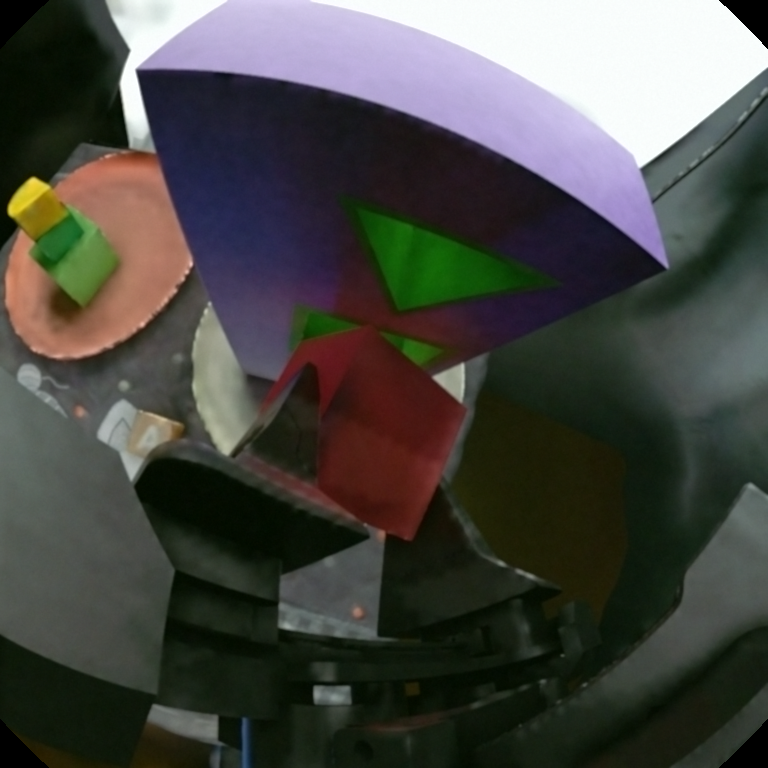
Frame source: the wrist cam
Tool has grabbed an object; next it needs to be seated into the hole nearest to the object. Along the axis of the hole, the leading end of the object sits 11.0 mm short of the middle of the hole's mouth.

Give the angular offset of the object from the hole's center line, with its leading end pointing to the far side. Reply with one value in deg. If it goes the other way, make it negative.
+4

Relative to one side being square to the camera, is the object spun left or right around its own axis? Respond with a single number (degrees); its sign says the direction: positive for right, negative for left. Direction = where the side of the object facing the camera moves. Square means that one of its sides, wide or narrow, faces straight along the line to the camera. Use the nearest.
+31
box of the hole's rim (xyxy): [298, 312, 444, 376]

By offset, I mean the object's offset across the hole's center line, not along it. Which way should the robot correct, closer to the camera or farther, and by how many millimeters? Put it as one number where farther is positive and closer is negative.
+12.6 mm

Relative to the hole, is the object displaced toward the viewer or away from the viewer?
Toward the viewer
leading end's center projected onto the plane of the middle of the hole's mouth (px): [384, 344]
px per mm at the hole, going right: 2.4
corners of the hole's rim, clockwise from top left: [307, 312], [444, 350], [398, 376], [298, 351]
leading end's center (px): [379, 372]

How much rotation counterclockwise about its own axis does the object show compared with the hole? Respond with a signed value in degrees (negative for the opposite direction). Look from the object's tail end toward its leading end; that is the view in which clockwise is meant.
-22

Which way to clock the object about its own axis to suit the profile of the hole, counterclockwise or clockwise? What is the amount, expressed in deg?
counterclockwise, 22 degrees
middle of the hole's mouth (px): [361, 350]

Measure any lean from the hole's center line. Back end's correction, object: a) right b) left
a
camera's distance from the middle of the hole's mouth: 14.5 cm

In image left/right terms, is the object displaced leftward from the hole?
No

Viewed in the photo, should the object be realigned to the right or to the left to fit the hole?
Left
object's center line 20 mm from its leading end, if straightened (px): [369, 425]
